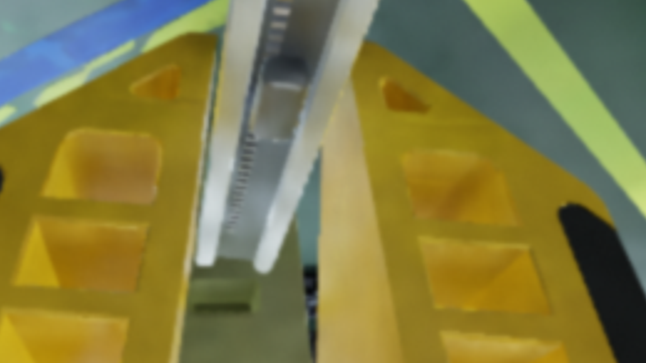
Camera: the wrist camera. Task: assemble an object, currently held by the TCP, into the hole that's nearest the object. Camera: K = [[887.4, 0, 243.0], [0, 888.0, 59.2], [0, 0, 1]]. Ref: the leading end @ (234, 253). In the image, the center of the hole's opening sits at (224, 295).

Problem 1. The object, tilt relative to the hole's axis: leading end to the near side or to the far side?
Far side
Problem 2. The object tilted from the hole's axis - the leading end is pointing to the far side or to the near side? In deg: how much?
Far side, 6°
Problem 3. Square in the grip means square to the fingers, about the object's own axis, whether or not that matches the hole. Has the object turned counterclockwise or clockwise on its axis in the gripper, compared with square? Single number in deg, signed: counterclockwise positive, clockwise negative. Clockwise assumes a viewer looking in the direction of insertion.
-2
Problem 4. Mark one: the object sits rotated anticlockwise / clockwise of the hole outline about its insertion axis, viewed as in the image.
clockwise
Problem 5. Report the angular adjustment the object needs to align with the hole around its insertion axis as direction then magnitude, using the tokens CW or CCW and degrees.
CCW 8
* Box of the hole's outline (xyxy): [187, 278, 261, 313]
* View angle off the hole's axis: 21°
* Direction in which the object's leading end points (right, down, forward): [-0.09, 0.49, 0.87]
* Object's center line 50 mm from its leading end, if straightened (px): (267, 125)
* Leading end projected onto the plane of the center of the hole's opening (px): (223, 295)
